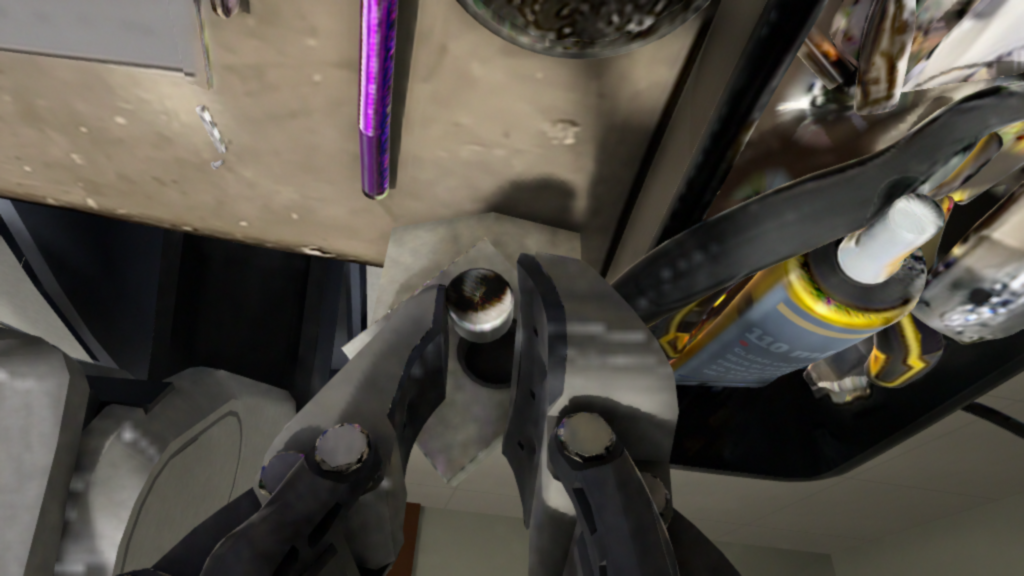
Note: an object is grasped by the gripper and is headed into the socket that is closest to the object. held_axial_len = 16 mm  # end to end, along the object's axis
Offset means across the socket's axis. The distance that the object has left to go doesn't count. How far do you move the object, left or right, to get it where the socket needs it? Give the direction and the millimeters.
2.6 mm right

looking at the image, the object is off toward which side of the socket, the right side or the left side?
the left side

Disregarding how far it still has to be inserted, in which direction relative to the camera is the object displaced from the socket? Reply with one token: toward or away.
away

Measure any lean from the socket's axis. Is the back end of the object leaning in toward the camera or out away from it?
toward

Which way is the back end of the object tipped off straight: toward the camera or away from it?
The back end is tipped toward the camera.

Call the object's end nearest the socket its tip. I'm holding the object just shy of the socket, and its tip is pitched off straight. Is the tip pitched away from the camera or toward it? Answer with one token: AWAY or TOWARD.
AWAY
